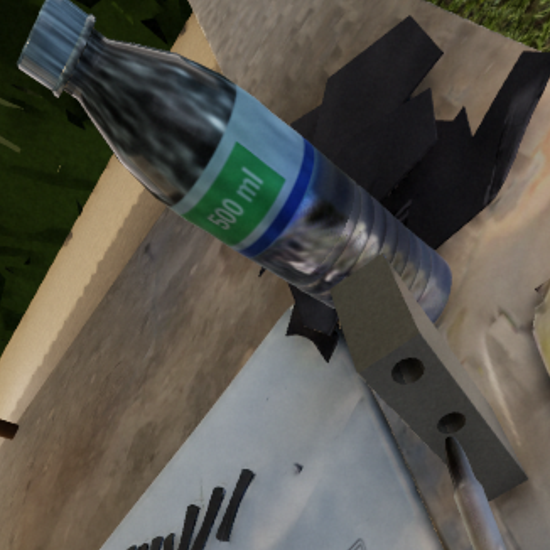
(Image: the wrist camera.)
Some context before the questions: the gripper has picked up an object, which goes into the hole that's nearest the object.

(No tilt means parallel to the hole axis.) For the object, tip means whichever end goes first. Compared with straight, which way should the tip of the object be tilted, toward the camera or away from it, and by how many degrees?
Away from the camera, 4°
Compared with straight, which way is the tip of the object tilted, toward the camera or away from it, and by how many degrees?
Toward the camera, 4°
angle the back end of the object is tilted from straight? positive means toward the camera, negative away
-4°
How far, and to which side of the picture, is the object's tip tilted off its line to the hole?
3° to the right
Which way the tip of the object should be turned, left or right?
It should be turned to the left.
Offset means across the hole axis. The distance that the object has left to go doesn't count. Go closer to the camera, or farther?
Farther.
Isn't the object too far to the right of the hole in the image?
No
